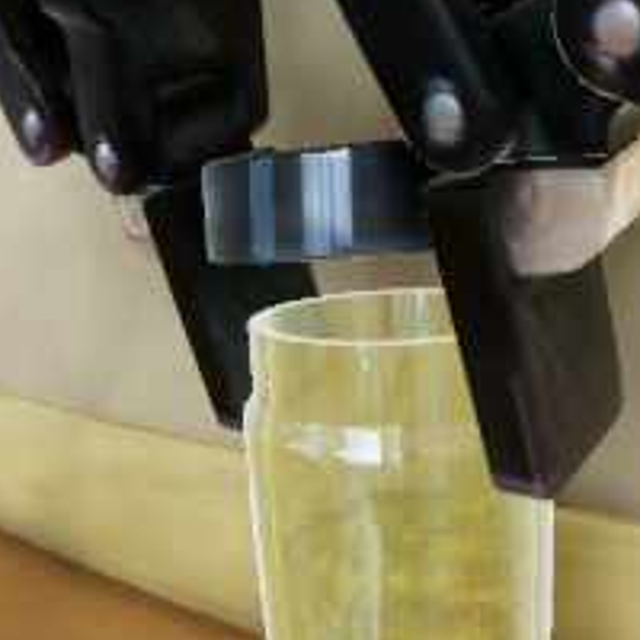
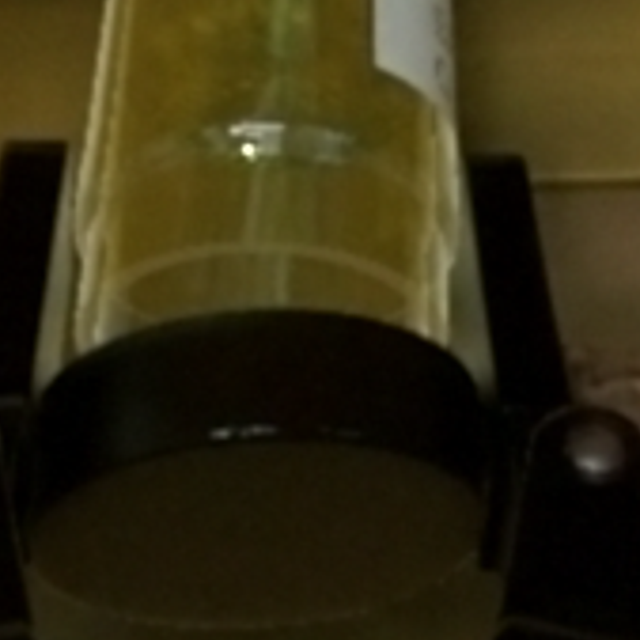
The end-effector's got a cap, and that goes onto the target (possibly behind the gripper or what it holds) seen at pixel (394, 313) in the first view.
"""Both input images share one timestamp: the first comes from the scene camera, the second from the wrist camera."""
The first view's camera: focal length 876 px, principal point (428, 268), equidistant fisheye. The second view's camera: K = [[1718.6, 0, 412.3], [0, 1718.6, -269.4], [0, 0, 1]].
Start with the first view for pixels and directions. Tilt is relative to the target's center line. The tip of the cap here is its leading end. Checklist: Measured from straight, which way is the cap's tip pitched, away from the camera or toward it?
The tip is pitched 3.2° toward the camera.
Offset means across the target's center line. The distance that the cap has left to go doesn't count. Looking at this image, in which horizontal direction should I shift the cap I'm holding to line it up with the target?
To the right.
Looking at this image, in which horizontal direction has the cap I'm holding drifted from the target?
To the left.
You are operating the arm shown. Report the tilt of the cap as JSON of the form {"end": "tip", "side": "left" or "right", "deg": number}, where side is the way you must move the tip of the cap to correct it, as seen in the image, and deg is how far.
{"end": "tip", "side": "left", "deg": 2.0}
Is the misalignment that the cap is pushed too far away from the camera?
No
